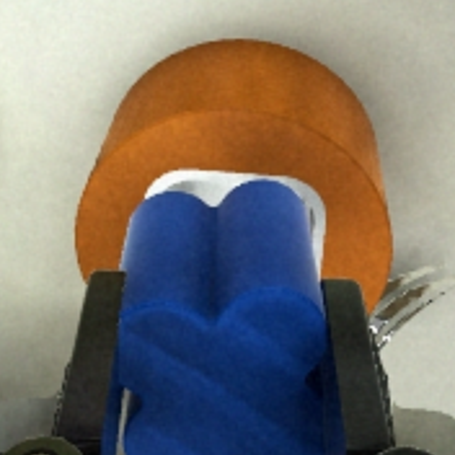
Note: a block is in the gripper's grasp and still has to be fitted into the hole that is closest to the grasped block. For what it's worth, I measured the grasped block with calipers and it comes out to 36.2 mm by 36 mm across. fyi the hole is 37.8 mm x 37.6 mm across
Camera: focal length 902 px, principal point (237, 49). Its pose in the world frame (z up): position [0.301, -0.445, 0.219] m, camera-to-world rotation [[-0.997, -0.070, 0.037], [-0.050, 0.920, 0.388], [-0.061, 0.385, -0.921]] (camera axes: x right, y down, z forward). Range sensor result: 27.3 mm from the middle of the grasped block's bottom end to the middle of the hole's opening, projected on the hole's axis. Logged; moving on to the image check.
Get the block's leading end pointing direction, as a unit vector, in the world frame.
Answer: [0.07, 0.09, -0.99]
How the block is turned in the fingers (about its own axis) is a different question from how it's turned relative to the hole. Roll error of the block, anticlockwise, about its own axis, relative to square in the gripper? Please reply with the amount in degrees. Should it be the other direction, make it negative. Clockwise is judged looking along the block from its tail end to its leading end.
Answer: 11
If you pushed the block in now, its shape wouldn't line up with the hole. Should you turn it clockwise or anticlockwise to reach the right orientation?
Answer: Turn it clockwise.
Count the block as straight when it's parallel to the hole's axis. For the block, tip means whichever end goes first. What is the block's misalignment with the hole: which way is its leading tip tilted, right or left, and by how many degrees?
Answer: Left, 3 degrees
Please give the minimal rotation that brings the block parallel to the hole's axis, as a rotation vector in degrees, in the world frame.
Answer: [-5, 4, 0]
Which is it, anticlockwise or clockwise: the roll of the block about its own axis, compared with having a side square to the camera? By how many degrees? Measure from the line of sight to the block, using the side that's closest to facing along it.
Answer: 9 deg anticlockwise
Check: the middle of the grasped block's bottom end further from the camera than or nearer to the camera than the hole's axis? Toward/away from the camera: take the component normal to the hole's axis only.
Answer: nearer
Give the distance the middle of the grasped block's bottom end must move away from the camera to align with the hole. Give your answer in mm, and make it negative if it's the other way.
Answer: 16.1
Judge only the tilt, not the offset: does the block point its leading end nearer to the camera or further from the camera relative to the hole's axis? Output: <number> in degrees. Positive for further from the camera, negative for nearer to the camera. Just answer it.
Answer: 6
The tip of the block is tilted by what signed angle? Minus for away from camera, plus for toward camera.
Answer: -6°
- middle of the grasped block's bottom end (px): (223, 264)
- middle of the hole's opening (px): (231, 251)
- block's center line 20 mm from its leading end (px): (223, 322)
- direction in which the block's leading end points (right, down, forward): [-0.01, -0.30, 0.95]
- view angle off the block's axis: 31 deg
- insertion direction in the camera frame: [0.06, -0.38, 0.92]
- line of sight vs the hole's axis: 36 deg
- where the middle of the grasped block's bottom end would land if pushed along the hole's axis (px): (232, 192)
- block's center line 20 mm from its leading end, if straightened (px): (215, 330)
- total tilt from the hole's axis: 7 deg
